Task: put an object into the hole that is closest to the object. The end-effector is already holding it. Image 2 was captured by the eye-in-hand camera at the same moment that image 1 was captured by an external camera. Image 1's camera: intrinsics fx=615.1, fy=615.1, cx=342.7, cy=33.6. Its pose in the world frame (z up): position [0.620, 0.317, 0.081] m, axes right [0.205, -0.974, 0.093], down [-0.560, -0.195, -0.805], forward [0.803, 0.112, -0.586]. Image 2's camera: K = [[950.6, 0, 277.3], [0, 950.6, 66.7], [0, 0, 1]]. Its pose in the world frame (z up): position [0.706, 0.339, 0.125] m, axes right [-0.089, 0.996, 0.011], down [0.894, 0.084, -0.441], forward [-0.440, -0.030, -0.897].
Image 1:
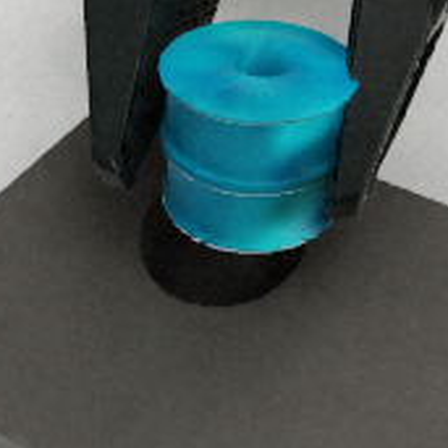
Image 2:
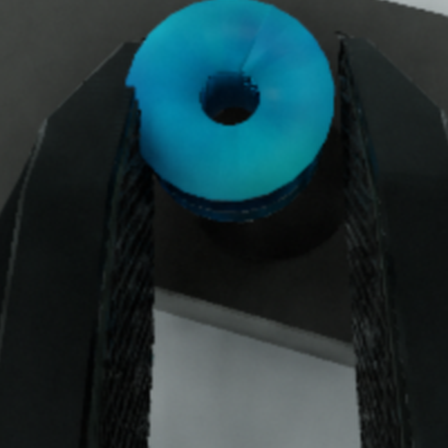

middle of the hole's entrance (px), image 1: [225, 228]
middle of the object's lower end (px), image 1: [254, 185]
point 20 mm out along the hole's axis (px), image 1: [222, 114]
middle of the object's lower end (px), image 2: [234, 132]
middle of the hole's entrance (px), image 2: [269, 176]
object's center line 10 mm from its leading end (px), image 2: [231, 111]
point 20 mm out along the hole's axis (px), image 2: [270, 112]
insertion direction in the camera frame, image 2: [-0.01, 0.44, 0.90]
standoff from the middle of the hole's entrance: 11 mm
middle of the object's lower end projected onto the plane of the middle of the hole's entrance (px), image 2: [237, 165]
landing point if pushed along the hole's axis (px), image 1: [253, 242]
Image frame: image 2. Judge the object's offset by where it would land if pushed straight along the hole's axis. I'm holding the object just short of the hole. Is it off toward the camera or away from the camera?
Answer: It's off away from the camera.
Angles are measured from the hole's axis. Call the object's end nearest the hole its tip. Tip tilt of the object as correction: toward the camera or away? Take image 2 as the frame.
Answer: As correction, the tip should be tilted 10° toward the camera.
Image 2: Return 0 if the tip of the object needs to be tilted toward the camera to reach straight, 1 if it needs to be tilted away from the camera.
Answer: 0
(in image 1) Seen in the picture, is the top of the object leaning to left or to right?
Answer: right
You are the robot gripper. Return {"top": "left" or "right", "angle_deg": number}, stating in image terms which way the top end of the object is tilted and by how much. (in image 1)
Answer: {"top": "right", "angle_deg": 2}
